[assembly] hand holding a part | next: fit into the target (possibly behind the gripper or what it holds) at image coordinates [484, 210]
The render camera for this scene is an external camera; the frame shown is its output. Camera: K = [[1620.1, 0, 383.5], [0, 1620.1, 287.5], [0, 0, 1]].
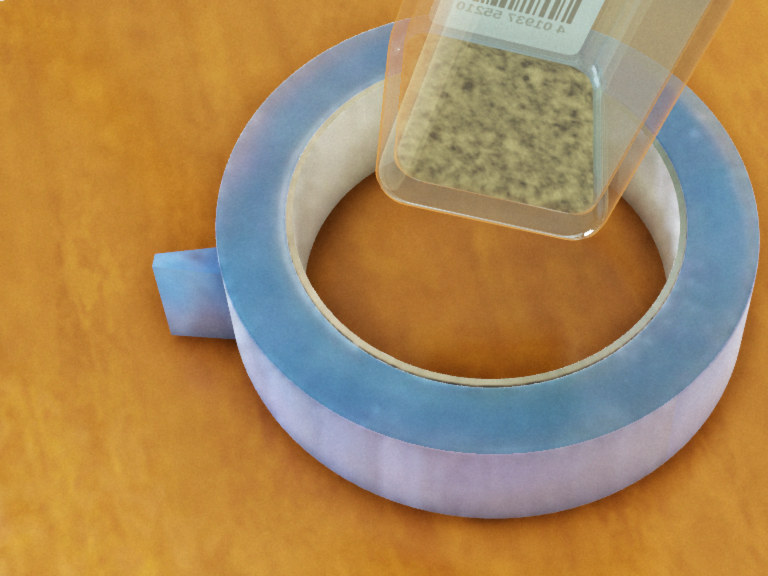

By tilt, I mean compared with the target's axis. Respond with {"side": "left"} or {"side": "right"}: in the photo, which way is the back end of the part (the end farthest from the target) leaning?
{"side": "right"}
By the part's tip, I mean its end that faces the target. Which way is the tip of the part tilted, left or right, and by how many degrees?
Left, 16 degrees
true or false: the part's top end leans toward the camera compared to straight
false
